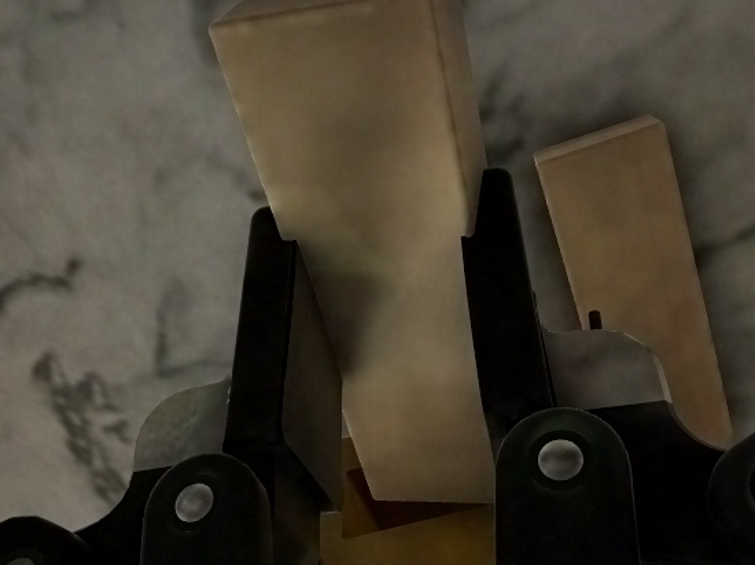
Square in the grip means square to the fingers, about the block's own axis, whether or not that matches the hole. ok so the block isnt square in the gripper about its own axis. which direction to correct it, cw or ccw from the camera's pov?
ccw
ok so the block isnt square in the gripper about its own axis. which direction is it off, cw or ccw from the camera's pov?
cw
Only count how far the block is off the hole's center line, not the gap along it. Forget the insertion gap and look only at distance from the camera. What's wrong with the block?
Too close to the camera.
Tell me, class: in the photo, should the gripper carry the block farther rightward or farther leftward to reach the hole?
It should carry it farther leftward.
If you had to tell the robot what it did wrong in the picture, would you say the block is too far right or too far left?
I'd say it's too far right.
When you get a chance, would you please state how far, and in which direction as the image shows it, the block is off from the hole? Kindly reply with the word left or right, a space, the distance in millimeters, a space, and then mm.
right 7.3 mm
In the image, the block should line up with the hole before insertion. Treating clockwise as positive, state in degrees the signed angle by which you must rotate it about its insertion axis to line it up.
-13°
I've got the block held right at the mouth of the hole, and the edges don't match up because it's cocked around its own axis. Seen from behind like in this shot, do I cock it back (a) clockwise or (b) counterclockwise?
b
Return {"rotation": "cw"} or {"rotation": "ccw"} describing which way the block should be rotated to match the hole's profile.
{"rotation": "ccw"}
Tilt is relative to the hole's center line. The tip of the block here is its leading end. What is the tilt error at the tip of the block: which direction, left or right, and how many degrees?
Left, 8°
